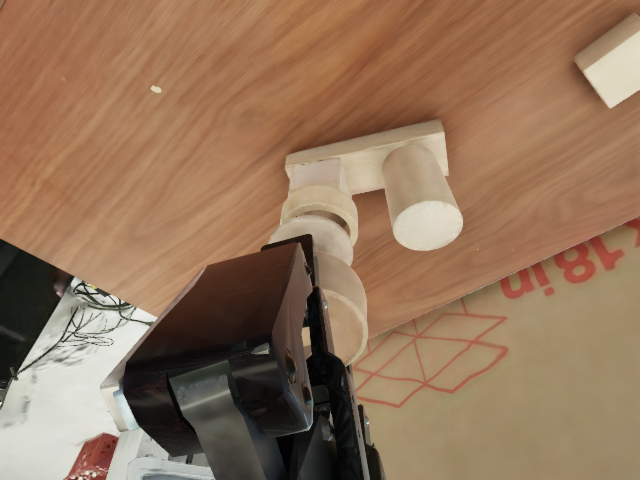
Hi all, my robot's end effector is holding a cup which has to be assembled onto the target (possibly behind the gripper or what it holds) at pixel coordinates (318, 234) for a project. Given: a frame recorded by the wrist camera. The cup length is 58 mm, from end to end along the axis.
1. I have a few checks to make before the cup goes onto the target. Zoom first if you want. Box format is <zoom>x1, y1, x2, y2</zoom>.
<zoom>180, 160, 450, 430</zoom>
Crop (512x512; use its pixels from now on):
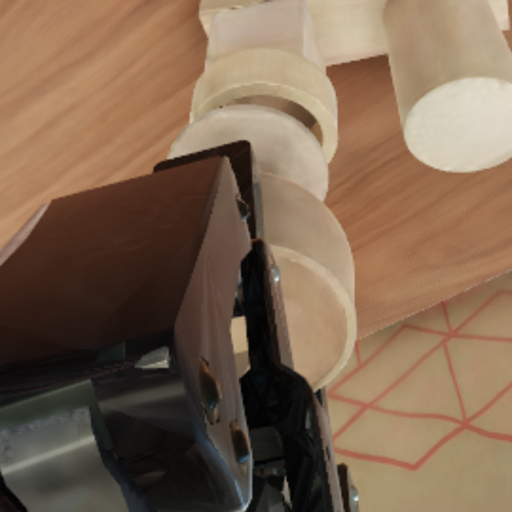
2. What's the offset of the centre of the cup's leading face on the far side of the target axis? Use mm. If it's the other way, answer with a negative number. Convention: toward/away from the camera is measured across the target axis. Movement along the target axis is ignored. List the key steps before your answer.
Leading end at [246, 172], target at [262, 140]
Gap along the axis ≈ 13.8 mm
Pushed straight on, it lands at [249, 135]
Its miss has a component of 4.7 px toward the camera
Scale that way ≈ 2.64 px/mm
Offset = 4.7 / 2.64 = 1.8 mm
Final answer: -1.8
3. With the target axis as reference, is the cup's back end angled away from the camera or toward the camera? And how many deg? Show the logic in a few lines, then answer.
Leading end at [246, 172]
50 mm back along its center line: [242, 307]
If it were straight, that would be at [236, 341]
The difference has a component of 29.2 px toward the camera
At about 2.62 px/mm, that's 29.2 / 2.62 = 11.1 mm
Its back end leans asin(11.1 / 50) = 13° that way, so its leading end points away from the camera
Final answer: Toward, 13°
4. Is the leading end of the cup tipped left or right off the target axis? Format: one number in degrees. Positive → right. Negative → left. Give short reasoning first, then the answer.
Leading end at [246, 172]
50 mm back along its center line: [242, 307]
If it were straight, that would be at [236, 341]
The difference has a component of 4.2 px right
At about 4.71 px/mm, that's 4.2 / 4.71 = 0.9 mm
Its back end leans asin(0.9 / 50) = 1° that way, so its leading end points left
Final answer: -1
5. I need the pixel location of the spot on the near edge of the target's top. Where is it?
[266, 83]
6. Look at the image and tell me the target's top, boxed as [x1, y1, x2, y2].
[187, 84, 337, 190]
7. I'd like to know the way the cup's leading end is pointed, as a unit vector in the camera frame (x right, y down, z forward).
[0.00, -0.54, 0.84]
